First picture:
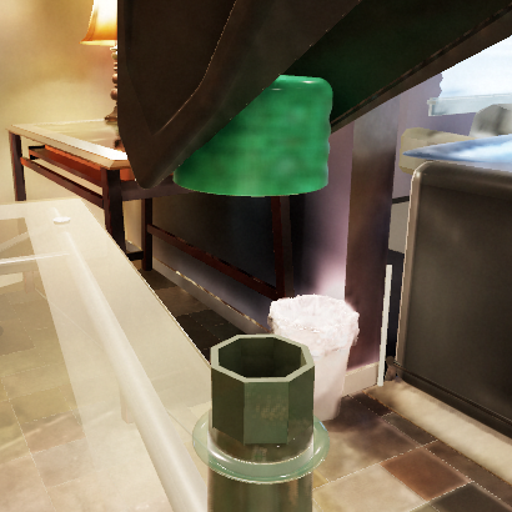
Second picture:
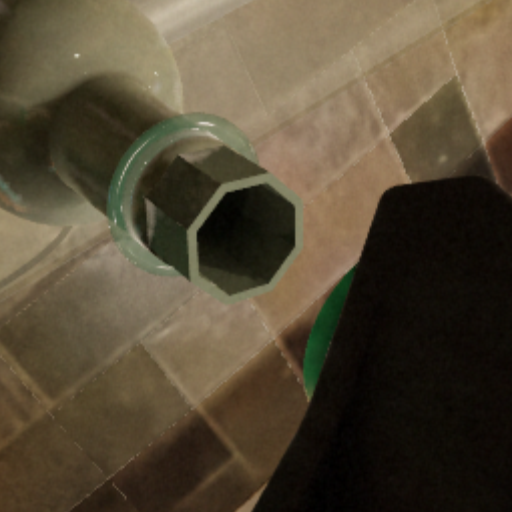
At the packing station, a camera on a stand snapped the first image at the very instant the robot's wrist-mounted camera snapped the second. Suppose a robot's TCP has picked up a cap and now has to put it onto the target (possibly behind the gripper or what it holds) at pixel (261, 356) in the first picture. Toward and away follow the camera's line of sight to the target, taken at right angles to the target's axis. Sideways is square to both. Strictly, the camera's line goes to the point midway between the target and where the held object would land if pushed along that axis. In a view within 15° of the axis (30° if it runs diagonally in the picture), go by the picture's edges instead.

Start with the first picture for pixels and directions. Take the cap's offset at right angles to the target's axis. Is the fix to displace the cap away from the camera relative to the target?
Yes
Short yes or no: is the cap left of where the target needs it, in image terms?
Yes
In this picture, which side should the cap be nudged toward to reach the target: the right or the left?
It should be nudged toward the right.
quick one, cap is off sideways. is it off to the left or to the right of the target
to the left
